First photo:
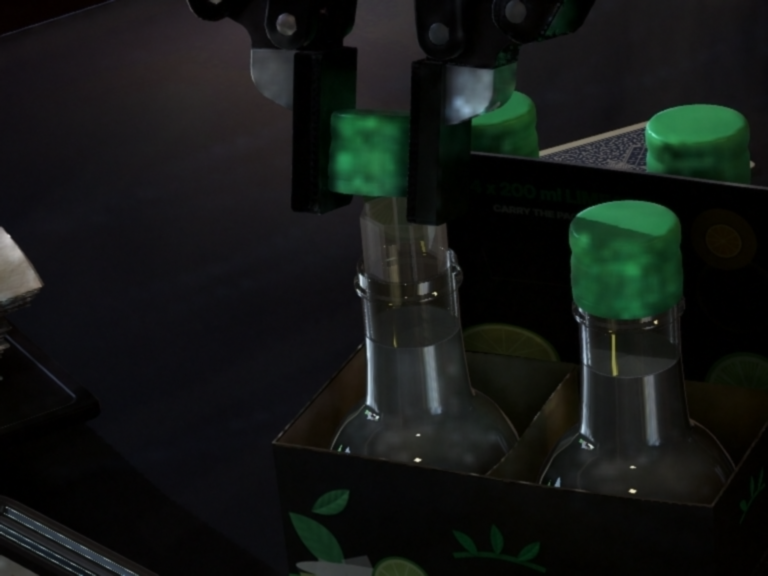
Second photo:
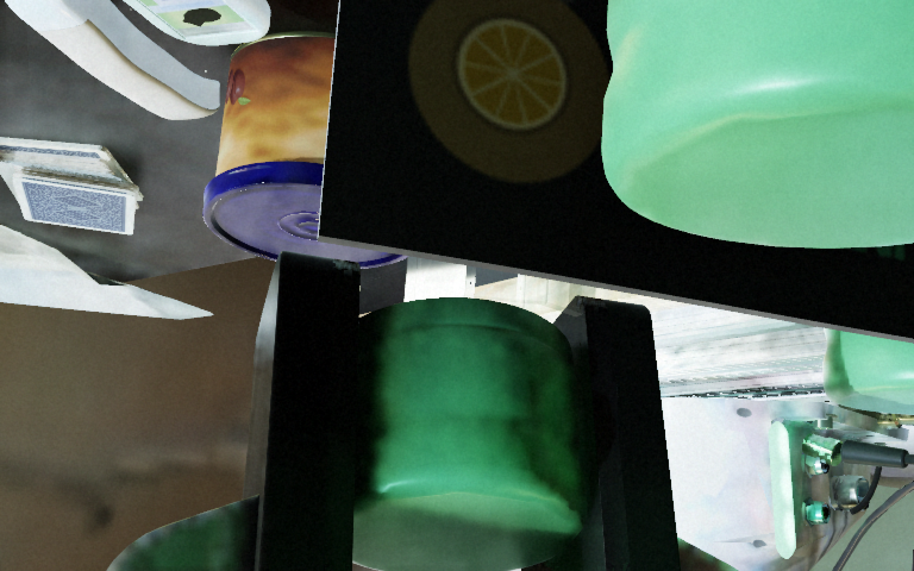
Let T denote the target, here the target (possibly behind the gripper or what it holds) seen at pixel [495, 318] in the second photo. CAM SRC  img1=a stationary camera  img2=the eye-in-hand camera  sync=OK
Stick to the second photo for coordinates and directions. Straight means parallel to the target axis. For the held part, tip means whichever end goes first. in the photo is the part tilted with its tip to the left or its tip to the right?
left
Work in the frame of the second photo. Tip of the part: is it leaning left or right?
Left.
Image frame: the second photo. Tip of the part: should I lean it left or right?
Right.
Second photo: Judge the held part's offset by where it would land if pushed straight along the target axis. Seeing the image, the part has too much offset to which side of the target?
The left
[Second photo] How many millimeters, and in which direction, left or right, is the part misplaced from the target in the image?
5 mm, left
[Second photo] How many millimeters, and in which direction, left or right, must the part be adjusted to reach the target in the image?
5 mm, right
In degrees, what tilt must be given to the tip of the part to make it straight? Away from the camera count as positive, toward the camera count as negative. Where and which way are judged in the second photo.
-20°
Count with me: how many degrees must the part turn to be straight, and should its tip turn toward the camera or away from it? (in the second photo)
20 degrees, toward the camera.
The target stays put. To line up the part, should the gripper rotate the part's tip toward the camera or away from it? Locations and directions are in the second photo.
Rotate the tip 20° toward the camera.
